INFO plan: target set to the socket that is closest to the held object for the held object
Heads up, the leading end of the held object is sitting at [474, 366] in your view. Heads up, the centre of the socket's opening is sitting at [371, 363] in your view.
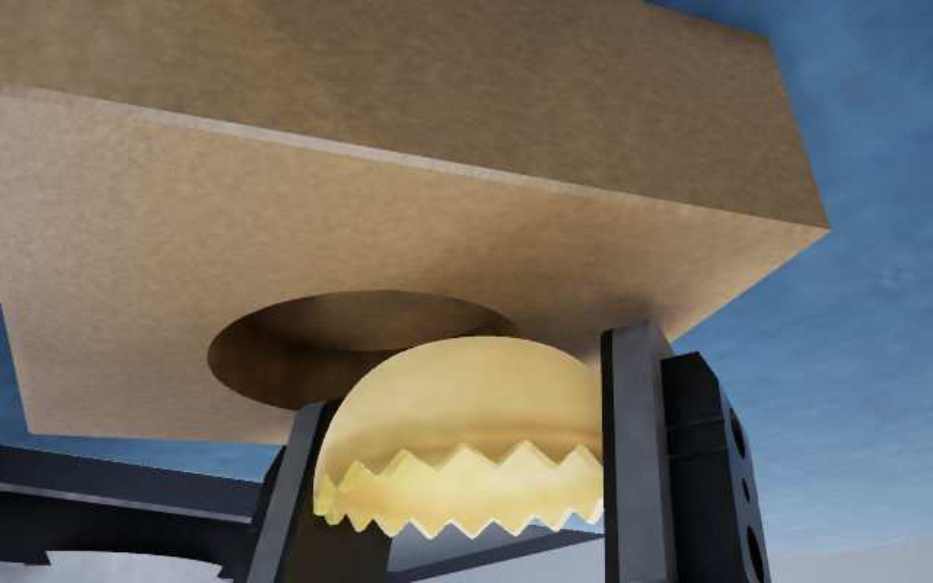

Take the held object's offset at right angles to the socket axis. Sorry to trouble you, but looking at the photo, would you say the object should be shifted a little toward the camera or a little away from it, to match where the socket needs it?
away
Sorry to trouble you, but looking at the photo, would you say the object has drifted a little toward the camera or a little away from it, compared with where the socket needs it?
toward
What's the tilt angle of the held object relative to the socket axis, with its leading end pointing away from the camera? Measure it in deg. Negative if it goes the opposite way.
-0.8
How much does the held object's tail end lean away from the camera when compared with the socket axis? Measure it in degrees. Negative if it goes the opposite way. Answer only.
+0.8
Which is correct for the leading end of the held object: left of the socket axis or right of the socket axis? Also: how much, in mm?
right, 15.8 mm
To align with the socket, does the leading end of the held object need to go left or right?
left
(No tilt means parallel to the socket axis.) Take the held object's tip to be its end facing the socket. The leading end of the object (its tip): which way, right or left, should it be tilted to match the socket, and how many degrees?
Left, 1.6°
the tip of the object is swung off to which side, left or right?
right
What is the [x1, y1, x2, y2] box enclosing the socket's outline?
[206, 290, 529, 416]
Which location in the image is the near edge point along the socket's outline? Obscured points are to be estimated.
[357, 290]
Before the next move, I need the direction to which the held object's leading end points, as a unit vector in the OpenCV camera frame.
[-0.04, -0.89, 0.45]
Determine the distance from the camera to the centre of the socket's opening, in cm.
12.9 cm
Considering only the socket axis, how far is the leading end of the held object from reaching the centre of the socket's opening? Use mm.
2.9 mm
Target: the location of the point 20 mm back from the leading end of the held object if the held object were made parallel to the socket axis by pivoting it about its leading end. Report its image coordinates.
[485, 497]
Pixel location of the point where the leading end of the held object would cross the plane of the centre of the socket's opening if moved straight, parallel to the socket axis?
[473, 348]
